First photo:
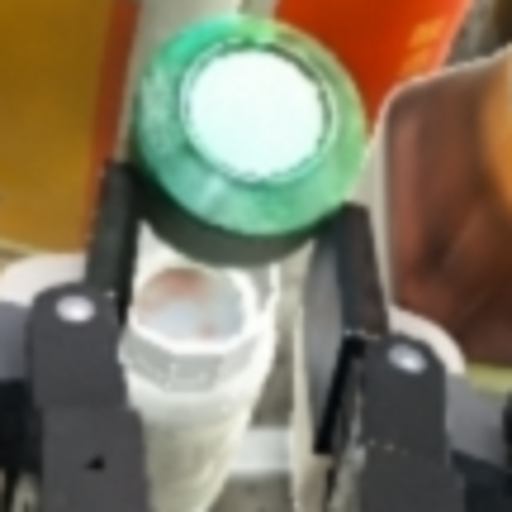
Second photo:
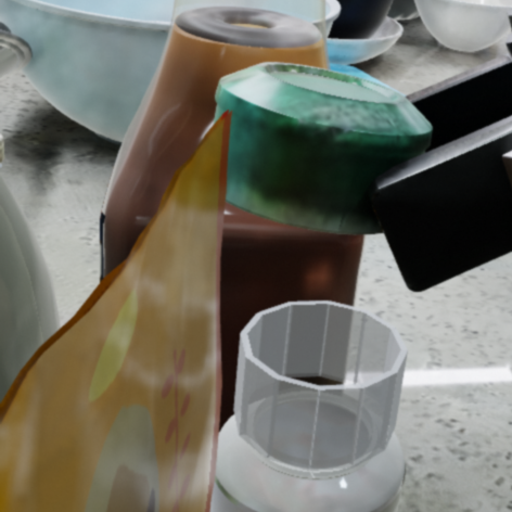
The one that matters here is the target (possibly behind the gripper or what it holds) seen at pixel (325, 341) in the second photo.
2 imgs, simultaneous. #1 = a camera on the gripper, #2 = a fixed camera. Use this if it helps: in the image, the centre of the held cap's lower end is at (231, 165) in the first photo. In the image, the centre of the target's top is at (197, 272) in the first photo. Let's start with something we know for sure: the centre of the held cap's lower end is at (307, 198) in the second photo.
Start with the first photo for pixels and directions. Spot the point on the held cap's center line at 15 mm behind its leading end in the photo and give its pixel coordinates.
(249, 128)

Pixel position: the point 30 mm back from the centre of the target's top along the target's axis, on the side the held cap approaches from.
(215, 195)

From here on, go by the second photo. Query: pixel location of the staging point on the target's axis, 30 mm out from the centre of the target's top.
(341, 205)

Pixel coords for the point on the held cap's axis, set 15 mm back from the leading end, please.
(323, 123)

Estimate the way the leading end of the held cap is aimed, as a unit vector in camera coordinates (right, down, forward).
[-0.23, 0.94, 0.25]

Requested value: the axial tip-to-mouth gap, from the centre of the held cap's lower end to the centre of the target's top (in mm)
30

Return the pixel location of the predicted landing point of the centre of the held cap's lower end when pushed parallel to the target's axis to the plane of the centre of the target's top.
(292, 334)

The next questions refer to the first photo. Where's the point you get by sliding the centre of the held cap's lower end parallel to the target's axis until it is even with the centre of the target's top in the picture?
(211, 243)

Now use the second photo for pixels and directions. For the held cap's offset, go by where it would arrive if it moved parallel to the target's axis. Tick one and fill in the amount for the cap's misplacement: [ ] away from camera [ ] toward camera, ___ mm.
Away from camera, 1 mm

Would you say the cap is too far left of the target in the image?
Yes

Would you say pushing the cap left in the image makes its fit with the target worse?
Yes

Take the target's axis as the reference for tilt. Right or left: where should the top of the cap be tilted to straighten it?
left

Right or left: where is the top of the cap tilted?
right

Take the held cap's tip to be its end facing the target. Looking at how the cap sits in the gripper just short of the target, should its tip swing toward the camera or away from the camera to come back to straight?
Its tip should swing 6° away from the camera.

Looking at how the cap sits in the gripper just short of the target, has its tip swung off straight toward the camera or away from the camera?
Its tip has swung 6° toward the camera.

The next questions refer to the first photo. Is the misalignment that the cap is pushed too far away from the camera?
Yes
